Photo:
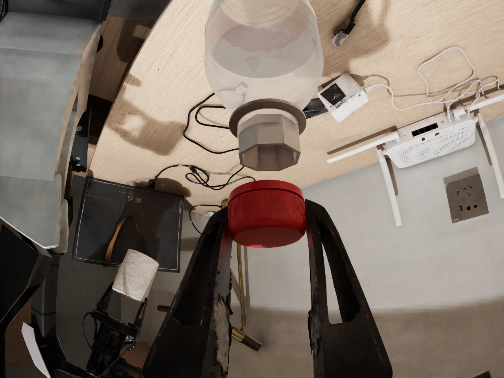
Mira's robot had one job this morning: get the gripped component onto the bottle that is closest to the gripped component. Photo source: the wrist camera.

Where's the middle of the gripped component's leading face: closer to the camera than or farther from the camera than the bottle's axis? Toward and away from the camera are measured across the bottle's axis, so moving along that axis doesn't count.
farther
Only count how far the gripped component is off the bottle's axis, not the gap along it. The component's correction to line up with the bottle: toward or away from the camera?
Toward
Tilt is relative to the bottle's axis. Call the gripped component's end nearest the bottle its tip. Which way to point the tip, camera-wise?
Toward the camera.
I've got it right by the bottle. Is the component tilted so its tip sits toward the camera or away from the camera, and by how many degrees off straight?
Tip away from the camera, 9°
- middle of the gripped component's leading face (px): [265, 199]
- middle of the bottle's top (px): [269, 159]
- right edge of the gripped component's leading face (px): [303, 197]
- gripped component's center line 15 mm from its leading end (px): [267, 233]
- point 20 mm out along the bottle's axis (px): [271, 207]
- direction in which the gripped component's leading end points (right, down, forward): [-0.02, -0.87, 0.49]
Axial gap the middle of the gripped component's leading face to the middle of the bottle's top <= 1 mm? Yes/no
no
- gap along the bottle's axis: 14.0 mm
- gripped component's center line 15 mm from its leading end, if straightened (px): [267, 235]
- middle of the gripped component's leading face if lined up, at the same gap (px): [271, 192]
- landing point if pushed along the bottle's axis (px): [264, 168]
